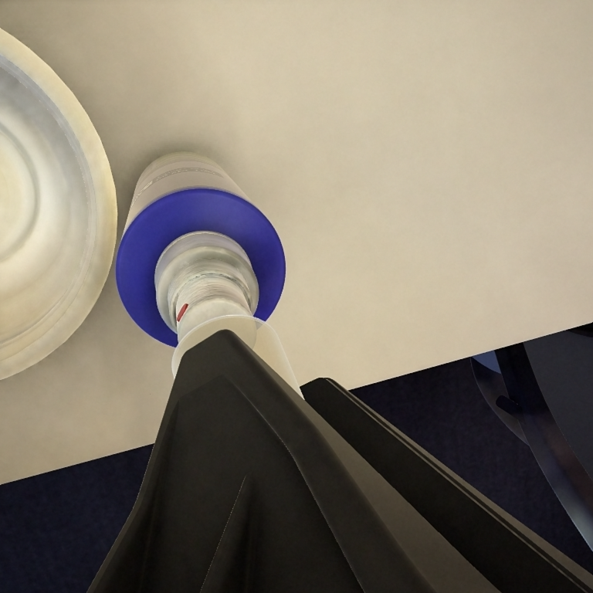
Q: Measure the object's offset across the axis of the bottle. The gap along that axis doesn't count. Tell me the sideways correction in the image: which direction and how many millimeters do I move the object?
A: Left, 1 mm
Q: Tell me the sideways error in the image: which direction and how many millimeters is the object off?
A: Right, 1 mm
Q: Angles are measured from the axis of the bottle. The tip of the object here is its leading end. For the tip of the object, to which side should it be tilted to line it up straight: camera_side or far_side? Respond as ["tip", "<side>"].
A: ["tip", "far_side"]
